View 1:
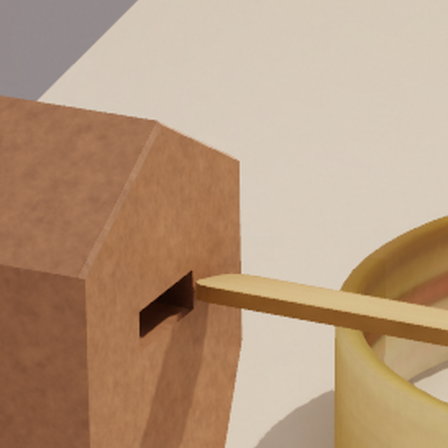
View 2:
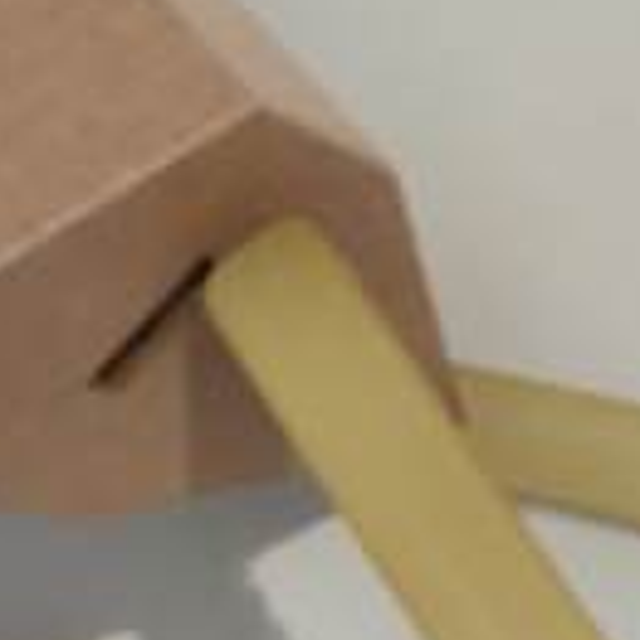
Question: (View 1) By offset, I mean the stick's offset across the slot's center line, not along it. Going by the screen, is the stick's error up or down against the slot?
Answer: The error is up on the screen.

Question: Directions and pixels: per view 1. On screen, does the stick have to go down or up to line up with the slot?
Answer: Down

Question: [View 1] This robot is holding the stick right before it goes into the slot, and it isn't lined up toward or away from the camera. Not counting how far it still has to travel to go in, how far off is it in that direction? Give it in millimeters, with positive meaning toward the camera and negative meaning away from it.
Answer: -7.6 mm

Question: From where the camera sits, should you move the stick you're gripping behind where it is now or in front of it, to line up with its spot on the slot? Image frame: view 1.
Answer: In front

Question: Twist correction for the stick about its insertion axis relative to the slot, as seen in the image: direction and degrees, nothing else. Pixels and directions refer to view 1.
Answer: counterclockwise 13°

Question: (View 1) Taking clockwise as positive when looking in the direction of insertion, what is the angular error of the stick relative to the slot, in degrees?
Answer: 13°

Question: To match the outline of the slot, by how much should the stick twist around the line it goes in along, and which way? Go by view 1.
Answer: Anticlockwise, 13°.

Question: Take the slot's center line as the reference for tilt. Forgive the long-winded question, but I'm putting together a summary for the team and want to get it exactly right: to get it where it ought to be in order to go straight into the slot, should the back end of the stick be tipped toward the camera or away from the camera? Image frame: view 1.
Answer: Away

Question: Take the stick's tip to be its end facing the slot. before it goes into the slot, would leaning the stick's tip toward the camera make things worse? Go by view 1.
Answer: no
